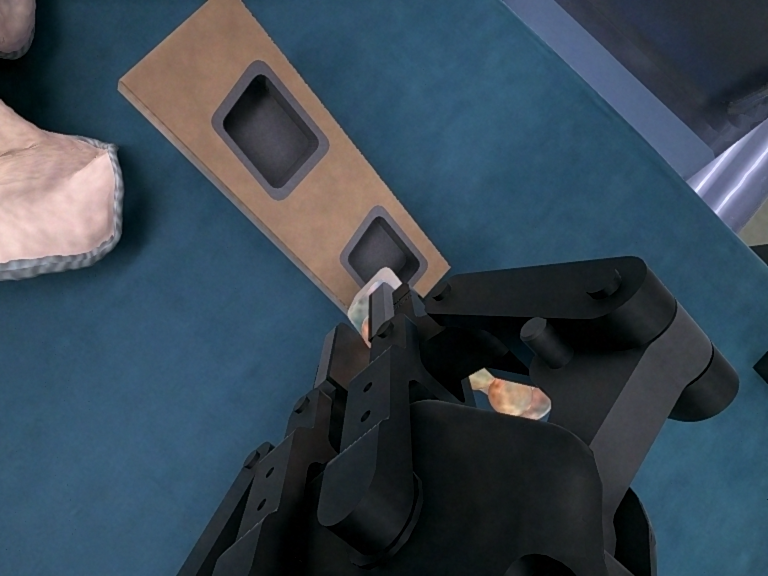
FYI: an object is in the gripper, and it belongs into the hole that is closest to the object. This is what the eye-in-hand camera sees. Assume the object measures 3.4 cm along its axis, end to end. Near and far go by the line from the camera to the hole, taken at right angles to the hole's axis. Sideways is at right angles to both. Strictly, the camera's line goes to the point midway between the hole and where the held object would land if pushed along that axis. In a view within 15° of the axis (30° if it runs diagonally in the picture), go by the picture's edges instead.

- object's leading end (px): (388, 307)
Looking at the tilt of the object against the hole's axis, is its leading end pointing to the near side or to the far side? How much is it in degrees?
far side, 28°
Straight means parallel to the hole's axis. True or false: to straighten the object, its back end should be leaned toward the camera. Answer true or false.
false
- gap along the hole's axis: 11 mm
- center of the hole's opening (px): (382, 261)
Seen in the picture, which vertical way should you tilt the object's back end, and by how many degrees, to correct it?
Up, 17°
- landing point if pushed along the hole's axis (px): (376, 300)
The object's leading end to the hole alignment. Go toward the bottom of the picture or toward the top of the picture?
up
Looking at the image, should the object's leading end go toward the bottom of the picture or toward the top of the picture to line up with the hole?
up
